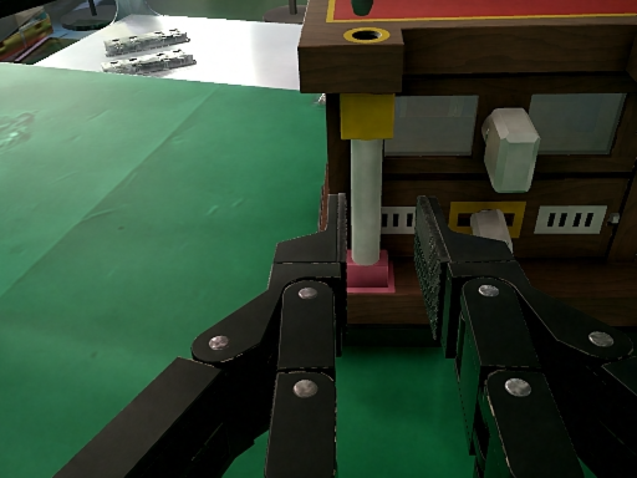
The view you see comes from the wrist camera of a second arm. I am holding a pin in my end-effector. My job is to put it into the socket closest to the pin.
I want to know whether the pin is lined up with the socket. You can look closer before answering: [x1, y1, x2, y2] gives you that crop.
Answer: [310, 0, 440, 130]
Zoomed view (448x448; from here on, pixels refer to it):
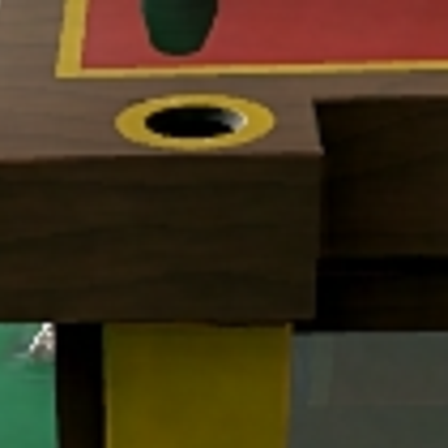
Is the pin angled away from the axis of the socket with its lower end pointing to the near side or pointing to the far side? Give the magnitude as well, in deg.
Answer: far side, 6°
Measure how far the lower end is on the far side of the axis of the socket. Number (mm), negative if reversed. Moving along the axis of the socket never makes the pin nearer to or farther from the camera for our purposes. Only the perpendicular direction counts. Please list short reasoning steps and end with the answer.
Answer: Lower end at [177, 47], socket at [194, 121]
Gap along the axis ≈ 7.6 mm
Pushed straight in, it lands at [176, 146]
Its miss has a component of 24.5 px to the near side
Scale that way ≈ 4.23 px/mm
Offset = 24.5 / 4.23 = 5.8 mm
Answer: -5.8
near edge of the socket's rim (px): [194, 136]
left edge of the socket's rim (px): [150, 122]
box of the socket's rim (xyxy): [150, 106, 239, 136]
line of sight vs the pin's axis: 67°
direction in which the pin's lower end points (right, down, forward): [-0.01, 0.73, 0.69]
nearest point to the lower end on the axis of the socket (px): [195, 24]
